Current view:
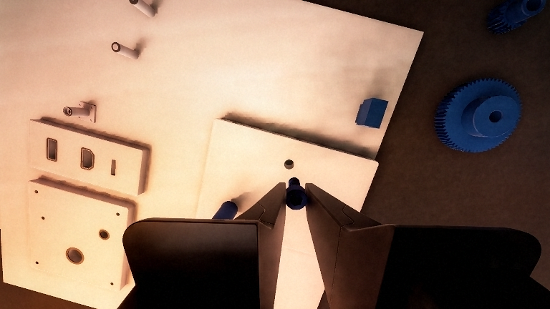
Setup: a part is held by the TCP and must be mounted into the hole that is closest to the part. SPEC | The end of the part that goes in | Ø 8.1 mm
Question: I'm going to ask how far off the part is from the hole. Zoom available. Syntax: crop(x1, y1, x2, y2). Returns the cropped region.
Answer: crop(240, 140, 340, 240)
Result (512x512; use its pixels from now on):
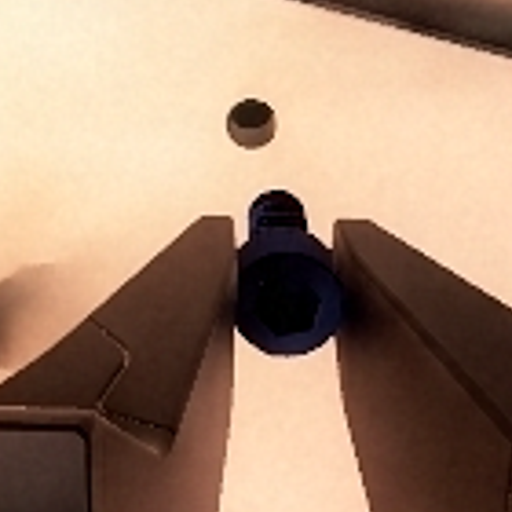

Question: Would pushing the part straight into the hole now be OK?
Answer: No. Shift the part 3.0 mm left and 4.5 mm toward the top of the picture. Then slide it straight in.

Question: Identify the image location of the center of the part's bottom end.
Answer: x=276, y=215

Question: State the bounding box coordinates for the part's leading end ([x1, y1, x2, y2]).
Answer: [247, 188, 305, 243]

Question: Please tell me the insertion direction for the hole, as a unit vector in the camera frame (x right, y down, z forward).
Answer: [0.06, -0.19, 0.98]

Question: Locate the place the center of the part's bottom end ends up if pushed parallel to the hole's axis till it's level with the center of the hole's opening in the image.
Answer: x=268, y=149
